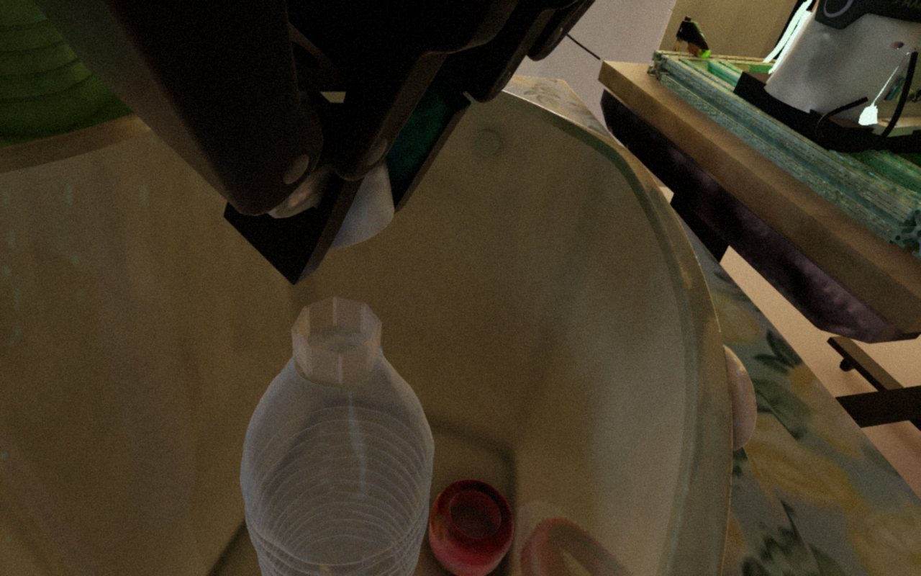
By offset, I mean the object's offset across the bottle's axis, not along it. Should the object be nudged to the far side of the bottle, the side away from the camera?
No
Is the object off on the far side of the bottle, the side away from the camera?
Yes
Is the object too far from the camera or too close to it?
Too far from the camera, by 3.0 mm.
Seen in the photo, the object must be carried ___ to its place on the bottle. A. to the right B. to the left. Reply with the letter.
A
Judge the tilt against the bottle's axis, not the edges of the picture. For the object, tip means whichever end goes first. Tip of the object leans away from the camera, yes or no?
No
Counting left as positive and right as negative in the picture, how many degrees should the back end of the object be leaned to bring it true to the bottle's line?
-11°
